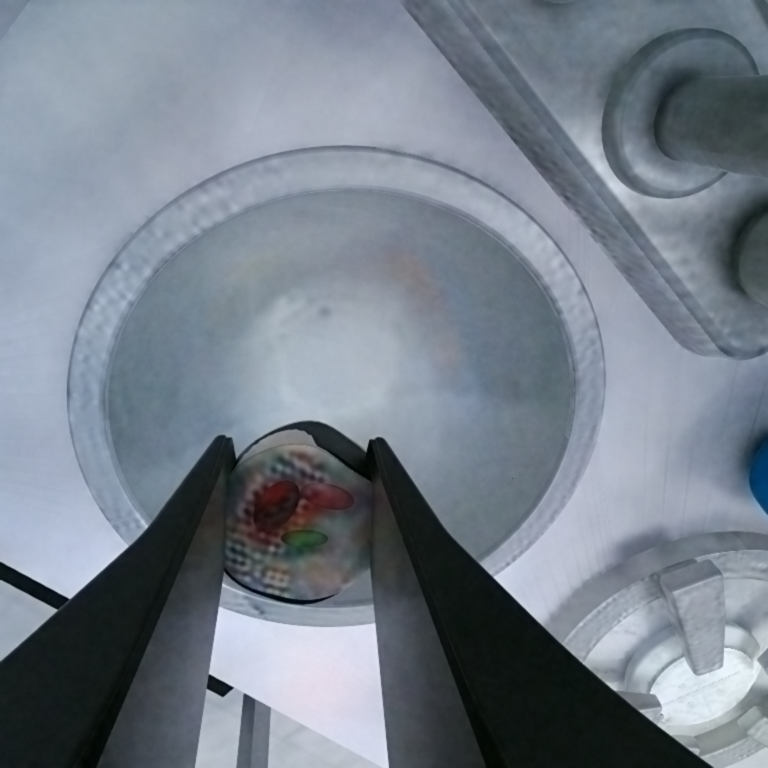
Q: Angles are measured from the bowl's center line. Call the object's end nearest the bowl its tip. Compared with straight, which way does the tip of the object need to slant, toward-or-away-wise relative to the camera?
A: Toward the camera
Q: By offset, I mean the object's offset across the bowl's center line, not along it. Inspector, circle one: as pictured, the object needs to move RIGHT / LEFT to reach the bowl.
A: Right
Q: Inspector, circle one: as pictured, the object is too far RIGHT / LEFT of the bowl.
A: Left
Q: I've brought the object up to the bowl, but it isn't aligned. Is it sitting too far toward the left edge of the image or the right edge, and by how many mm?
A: The left edge, 12 mm
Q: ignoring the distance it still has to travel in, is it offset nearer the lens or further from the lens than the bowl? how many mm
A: nearer the lens, 13 mm
